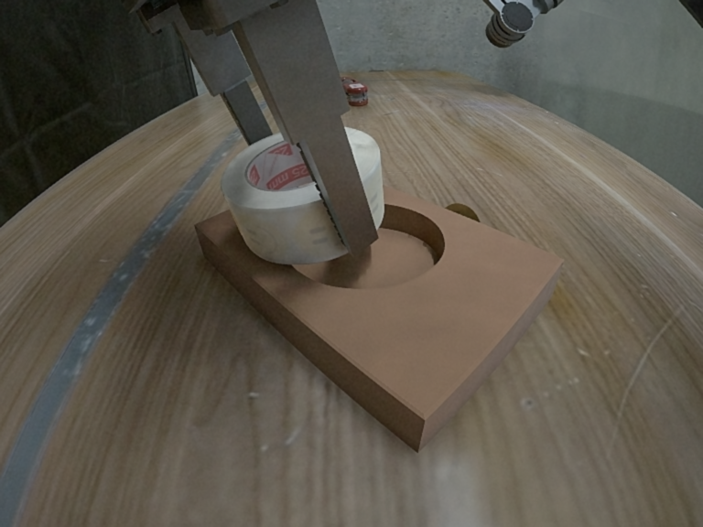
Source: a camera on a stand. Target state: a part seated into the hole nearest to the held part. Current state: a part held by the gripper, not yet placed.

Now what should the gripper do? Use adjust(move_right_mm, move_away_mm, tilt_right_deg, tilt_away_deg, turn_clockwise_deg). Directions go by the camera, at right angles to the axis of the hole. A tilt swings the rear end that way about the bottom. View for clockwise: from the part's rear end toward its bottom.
adjust(22.8, -12.1, 6, 11, 0)
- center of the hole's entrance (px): (364, 238)
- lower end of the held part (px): (311, 214)
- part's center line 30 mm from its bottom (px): (297, 158)
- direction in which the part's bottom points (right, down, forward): [0.13, 0.68, 0.72]
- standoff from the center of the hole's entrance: 7.8 mm
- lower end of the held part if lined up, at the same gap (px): (363, 222)
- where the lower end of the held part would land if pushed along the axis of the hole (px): (313, 228)
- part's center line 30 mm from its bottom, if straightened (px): (304, 152)
